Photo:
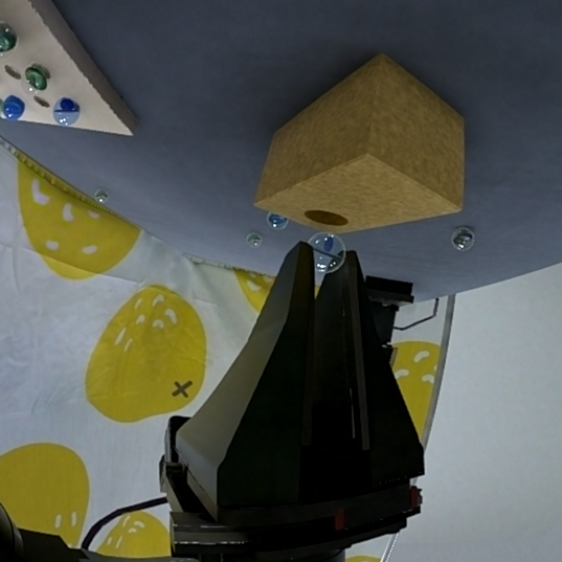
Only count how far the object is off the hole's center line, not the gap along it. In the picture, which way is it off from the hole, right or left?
right
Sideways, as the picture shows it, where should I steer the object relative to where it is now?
Further left
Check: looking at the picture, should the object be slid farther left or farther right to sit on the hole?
Farther left
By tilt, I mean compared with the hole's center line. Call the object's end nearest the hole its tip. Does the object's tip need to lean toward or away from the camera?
It needs to lean away from the camera.
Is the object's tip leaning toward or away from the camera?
It's leaning toward the camera.
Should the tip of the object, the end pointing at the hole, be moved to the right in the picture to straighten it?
No
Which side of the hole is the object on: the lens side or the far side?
the far side
